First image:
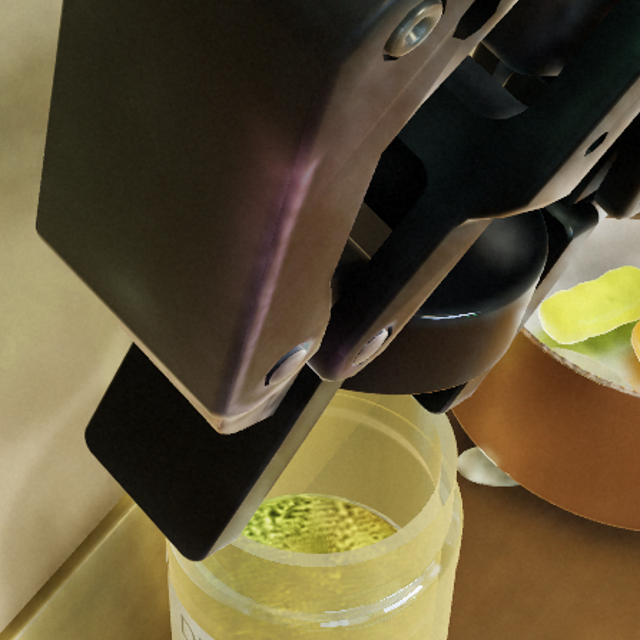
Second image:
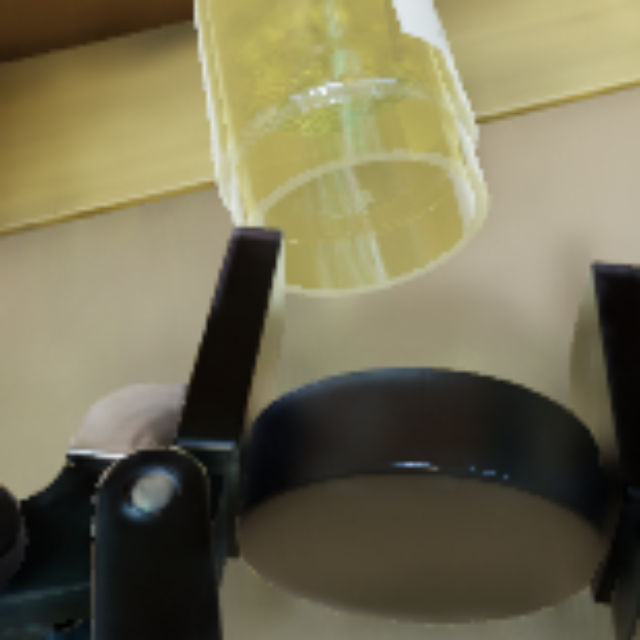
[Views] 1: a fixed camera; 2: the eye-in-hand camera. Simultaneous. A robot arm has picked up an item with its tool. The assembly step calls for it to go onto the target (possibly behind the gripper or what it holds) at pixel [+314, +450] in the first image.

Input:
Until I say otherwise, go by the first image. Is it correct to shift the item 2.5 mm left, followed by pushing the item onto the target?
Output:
Not yet. Tilt the item's back end 14 degrees left and 8 degrees towards the camera, pivoting on its leading end. Then make that move, and push it straight on.
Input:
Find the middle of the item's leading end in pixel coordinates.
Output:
(340, 269)
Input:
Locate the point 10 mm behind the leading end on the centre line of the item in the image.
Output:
(363, 204)
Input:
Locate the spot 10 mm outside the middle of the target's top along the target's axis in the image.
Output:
(315, 402)
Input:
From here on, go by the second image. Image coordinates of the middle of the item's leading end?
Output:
(420, 459)
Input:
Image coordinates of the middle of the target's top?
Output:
(365, 229)
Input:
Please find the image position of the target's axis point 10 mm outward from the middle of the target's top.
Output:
(379, 287)
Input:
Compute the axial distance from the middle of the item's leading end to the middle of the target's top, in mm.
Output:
36.3 mm
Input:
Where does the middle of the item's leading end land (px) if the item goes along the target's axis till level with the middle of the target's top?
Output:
(361, 220)
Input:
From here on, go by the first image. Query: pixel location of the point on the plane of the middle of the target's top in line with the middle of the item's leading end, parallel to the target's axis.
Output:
(332, 458)
